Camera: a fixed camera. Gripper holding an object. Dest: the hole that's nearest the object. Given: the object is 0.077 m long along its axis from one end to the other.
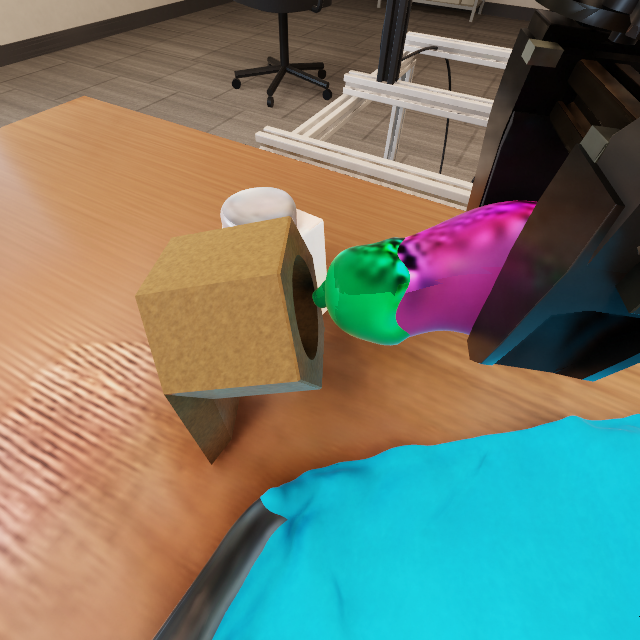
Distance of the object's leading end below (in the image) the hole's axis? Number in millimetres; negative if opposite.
-2.3

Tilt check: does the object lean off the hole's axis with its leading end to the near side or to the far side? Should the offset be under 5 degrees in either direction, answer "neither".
neither

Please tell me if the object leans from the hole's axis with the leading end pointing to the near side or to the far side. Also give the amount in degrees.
0 degrees

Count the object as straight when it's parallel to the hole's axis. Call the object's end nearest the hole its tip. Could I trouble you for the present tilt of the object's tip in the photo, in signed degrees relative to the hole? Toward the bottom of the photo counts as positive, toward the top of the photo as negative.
-4°

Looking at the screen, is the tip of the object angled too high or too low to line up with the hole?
Too high
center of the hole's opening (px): (307, 307)
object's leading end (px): (313, 298)
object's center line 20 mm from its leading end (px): (387, 293)
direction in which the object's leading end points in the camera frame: [-0.98, 0.06, 0.18]
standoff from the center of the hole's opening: 1.9 mm
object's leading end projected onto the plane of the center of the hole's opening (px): (306, 299)
